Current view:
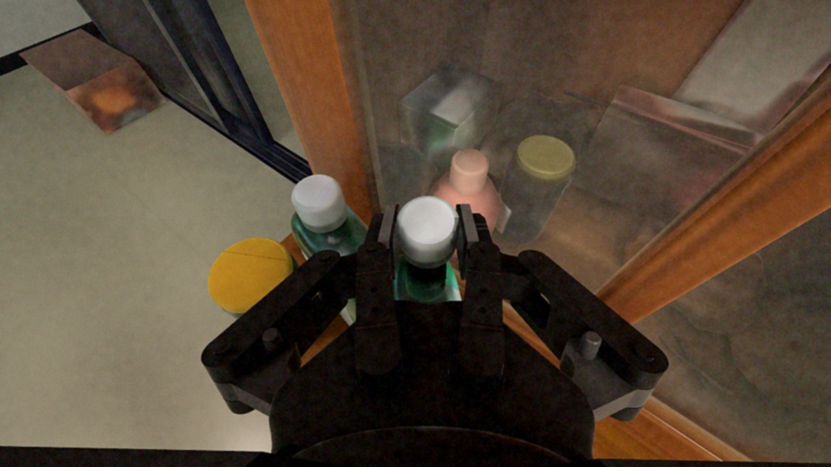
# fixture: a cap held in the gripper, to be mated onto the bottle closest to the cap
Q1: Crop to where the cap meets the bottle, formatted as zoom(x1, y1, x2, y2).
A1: zoom(370, 190, 480, 300)
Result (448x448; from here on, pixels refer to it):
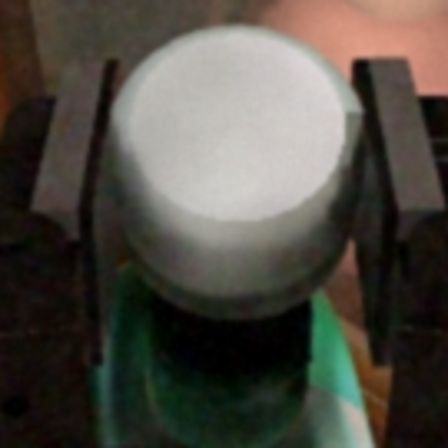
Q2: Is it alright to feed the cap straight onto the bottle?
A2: No. Swing the cap's upper end 6° away from the camera, pivoting on its lower end. Shift the cap 1.2 cm towards the camera. Then slide it straight on.
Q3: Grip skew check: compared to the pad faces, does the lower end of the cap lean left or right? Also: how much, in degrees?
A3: 0°
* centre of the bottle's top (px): (229, 314)
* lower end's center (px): (235, 210)
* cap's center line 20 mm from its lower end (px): (237, 140)
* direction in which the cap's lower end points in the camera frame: [0.02, 0.45, 0.90]
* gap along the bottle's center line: 0.7 cm
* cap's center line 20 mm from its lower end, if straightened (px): (237, 124)
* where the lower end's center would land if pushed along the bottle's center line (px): (234, 235)
